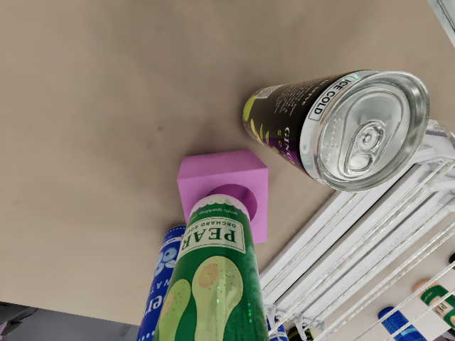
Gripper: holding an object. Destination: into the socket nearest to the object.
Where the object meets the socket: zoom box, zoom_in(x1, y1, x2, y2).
zoom_in(20, 81, 280, 341)
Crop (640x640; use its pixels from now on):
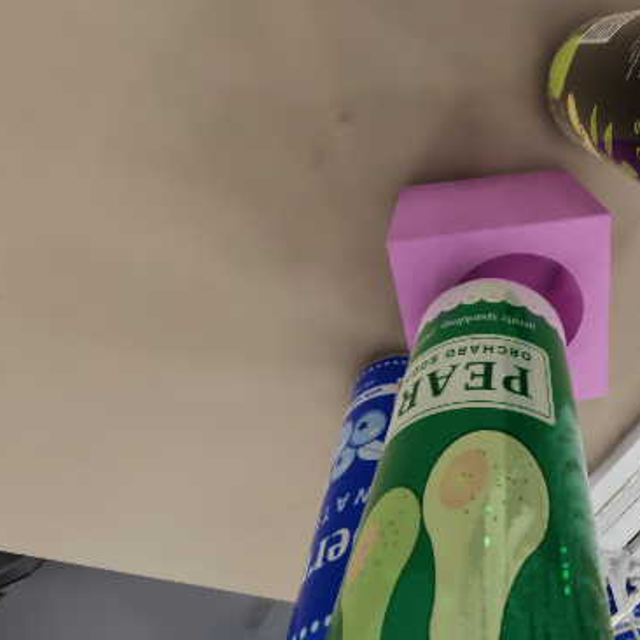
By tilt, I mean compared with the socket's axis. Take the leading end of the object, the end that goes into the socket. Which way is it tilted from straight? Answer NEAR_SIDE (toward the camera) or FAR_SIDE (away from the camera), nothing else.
NEAR_SIDE
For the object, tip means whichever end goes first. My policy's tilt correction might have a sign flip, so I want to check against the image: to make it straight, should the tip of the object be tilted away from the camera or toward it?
The tip should be tilted away from the camera.
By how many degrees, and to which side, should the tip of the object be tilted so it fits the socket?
9° to the left
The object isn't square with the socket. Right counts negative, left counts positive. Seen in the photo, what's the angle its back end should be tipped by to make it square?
-9°
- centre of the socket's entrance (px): [515, 316]
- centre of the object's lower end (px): [492, 330]
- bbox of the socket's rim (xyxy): [444, 253, 583, 372]
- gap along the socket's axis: 7 mm
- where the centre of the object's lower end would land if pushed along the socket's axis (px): [490, 319]
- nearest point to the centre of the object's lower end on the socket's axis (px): [518, 326]
